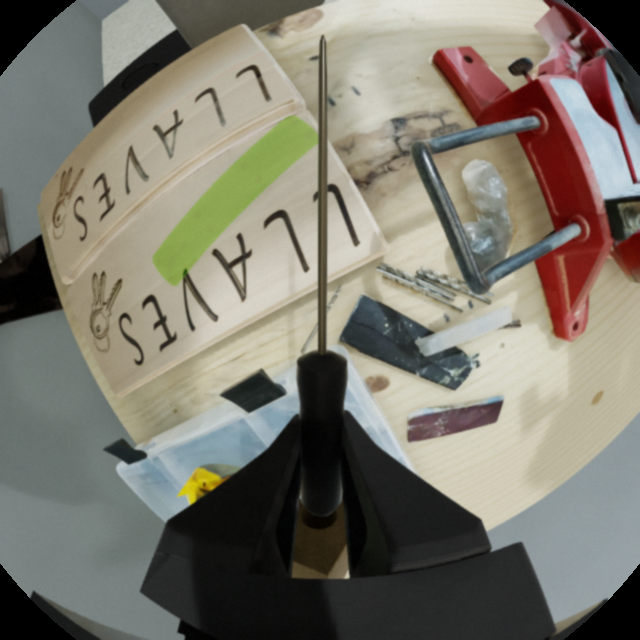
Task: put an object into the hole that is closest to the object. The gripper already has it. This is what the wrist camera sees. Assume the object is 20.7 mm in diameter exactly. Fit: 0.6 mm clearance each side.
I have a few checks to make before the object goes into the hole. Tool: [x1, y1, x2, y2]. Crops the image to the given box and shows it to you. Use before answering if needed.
[150, 390, 400, 640]
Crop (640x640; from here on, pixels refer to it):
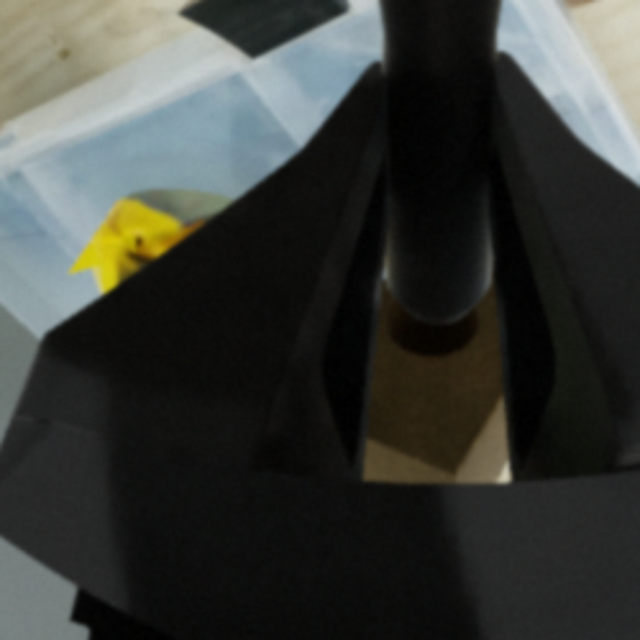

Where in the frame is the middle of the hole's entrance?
(432, 320)

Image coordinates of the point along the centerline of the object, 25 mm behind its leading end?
(438, 224)

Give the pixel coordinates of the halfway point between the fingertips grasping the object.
(439, 86)

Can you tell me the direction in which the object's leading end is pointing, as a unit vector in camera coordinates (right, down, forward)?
[0.00, 0.96, 0.29]

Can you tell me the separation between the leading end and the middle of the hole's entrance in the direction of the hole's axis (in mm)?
23

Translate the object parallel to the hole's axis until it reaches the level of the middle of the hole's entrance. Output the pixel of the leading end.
(440, 356)

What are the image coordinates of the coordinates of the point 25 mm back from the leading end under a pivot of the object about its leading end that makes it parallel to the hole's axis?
(435, 216)

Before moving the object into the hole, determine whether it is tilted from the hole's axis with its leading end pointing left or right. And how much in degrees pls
1 degree left

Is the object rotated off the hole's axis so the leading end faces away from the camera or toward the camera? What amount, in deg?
5 degrees away

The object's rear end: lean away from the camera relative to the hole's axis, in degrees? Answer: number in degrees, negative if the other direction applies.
-5

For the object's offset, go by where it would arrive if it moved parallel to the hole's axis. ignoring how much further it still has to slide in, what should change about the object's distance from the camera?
make it farther

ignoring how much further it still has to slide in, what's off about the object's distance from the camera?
it's too close

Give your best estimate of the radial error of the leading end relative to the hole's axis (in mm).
11
